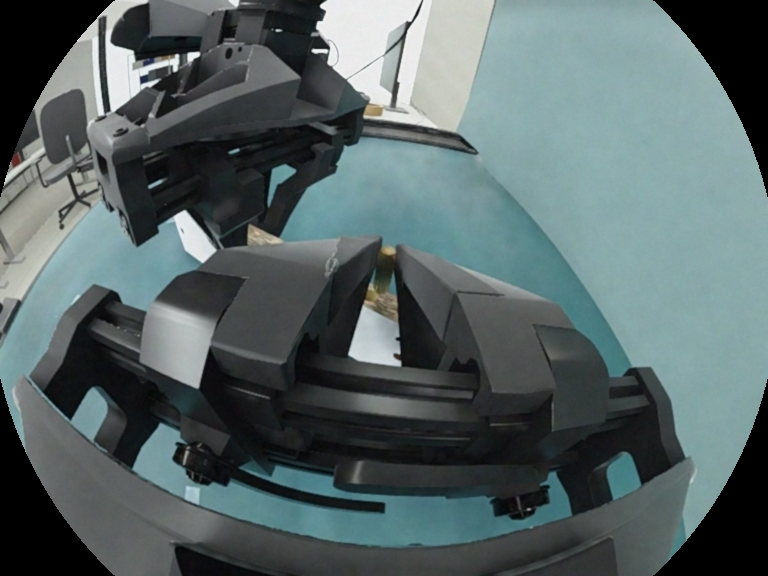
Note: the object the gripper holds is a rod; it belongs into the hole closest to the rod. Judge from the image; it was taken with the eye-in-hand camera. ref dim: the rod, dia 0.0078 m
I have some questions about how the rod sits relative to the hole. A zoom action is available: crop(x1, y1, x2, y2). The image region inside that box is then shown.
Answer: crop(330, 230, 430, 330)
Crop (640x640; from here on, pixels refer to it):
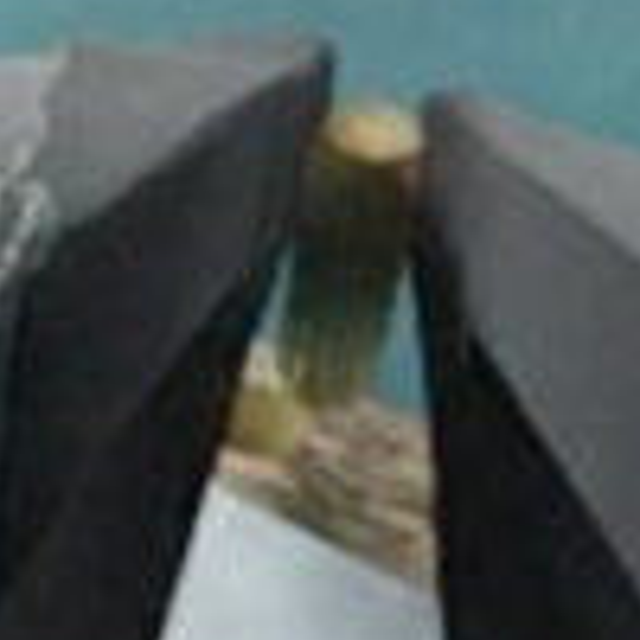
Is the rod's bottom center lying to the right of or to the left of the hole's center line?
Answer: right
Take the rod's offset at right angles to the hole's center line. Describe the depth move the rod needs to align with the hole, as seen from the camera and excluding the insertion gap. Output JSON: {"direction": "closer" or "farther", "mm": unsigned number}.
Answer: {"direction": "farther", "mm": 2}
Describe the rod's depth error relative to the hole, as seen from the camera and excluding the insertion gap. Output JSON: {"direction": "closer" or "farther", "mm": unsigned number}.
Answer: {"direction": "closer", "mm": 2}
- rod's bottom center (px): (322, 386)
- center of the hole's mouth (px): (252, 419)
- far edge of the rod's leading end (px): (328, 352)
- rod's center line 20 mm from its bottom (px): (364, 182)
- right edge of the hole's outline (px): (304, 429)
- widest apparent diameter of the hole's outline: 104 px
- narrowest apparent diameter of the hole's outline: 76 px
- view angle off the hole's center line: 42 degrees
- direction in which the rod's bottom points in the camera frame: [-0.15, 0.68, 0.72]
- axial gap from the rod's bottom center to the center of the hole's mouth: 7 mm
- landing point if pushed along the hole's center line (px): (308, 447)
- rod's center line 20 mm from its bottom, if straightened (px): (368, 180)
